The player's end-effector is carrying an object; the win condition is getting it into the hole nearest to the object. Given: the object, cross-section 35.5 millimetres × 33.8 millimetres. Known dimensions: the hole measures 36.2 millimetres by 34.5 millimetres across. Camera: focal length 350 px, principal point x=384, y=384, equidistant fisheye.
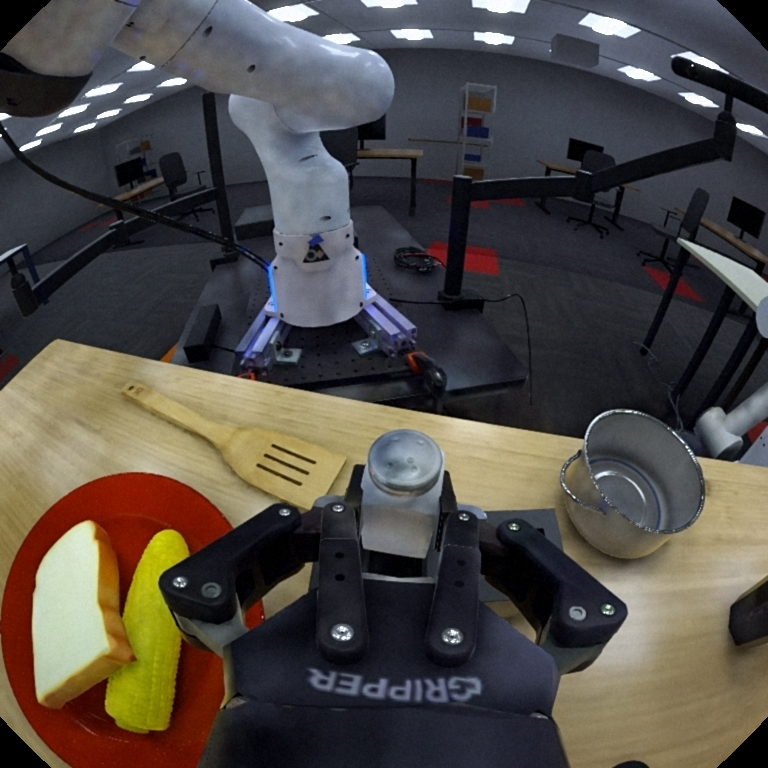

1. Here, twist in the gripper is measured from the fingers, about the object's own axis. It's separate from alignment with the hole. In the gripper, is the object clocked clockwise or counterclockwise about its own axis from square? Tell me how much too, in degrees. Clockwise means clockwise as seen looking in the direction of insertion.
Clockwise, 7°
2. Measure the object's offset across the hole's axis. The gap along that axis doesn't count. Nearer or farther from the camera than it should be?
farther
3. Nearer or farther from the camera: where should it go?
nearer
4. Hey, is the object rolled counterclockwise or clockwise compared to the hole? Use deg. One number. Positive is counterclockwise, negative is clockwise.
-7
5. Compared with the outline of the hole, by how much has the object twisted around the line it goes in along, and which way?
Clockwise, 7°.
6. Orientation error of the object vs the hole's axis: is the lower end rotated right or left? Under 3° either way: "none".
none
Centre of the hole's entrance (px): x=396, y=557
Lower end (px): x=399, y=525
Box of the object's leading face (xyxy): [362, 494, 433, 559]
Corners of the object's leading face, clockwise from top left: x=376, y=494, x=433, y=503, x=425, y=559, x=362, y=548
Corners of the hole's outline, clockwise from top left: x=367, y=527, x=427, y=530, x=427, y=589, x=362, y=586
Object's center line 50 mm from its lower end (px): x=403, y=478
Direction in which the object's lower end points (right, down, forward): [0.00, 0.75, 0.66]
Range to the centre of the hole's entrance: 20.1 cm
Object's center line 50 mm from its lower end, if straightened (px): x=403, y=477
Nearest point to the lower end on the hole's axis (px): x=396, y=552
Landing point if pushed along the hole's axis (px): x=398, y=531
